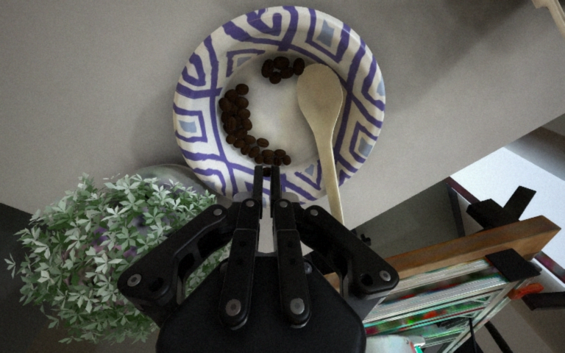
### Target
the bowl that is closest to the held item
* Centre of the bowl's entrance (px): (284,138)
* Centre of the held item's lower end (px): (267,170)
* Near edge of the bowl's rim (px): (268,29)
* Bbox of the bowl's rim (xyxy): [187, 28, 373, 202]
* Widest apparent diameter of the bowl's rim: 188 px
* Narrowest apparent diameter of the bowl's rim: 171 px
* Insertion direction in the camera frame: [-0.13, -0.61, 0.78]
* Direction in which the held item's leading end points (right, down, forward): [-0.13, -0.60, 0.79]
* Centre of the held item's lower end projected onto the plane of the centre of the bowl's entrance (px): (267,170)

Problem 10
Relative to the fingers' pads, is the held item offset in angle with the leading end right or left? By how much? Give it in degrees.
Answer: Can't tell exactly from this view: somewhere between 18° left and 20° right. A closer look or another angle would help.

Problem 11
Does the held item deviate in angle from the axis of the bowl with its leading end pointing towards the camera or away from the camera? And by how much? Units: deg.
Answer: Can't tell exactly from this view: somewhere between 16° towards and 17° away. A closer look or another angle would help.

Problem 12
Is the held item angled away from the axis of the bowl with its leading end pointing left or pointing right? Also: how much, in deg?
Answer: Hard to tell from this view: probably between 6° left and 27° right. I'd look again from closer, or from another side.

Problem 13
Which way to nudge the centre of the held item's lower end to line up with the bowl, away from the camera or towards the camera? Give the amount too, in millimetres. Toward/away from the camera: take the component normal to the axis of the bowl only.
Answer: 25.1 mm towards

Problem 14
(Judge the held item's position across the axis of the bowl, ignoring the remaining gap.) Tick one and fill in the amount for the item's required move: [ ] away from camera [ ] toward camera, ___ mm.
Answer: Toward camera, 25.1 mm

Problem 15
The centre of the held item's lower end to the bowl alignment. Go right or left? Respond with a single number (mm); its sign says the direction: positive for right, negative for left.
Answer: 18.0

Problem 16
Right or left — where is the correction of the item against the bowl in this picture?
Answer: Right
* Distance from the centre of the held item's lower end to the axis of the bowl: 30.9 mm
